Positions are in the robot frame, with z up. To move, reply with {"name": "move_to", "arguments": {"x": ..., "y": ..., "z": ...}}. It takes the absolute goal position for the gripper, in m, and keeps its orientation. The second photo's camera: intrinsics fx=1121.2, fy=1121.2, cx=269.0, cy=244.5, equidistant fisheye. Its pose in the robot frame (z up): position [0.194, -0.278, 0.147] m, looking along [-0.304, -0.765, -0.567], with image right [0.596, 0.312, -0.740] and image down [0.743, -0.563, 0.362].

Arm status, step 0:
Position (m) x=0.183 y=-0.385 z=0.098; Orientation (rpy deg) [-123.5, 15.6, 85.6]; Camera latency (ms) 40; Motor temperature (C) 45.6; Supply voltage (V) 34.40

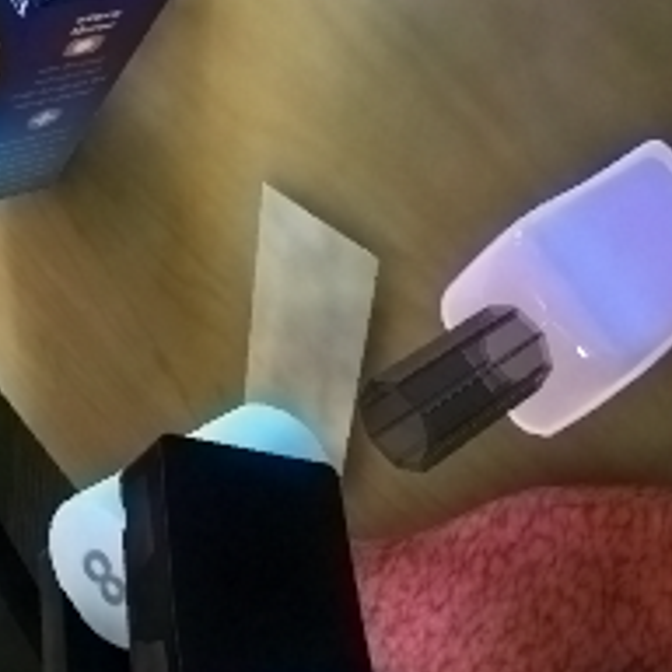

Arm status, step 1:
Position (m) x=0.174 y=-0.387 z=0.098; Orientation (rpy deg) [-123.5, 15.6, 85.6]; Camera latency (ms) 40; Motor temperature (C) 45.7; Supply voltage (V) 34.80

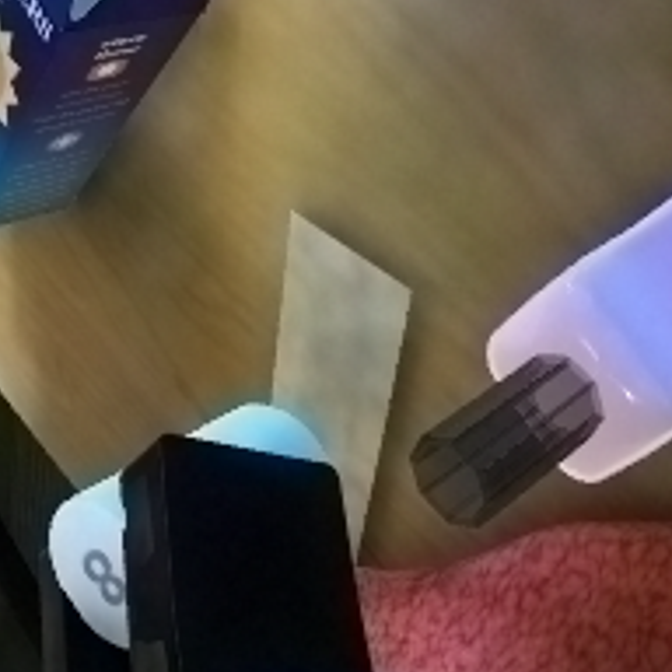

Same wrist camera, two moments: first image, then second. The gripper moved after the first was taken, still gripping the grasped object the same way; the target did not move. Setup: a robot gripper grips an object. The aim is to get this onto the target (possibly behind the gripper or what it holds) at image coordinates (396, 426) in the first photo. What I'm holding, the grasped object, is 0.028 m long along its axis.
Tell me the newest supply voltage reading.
34.80 V
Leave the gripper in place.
{"name": "move_to", "arguments": {"x": 0.174, "y": -0.387, "z": 0.098}}
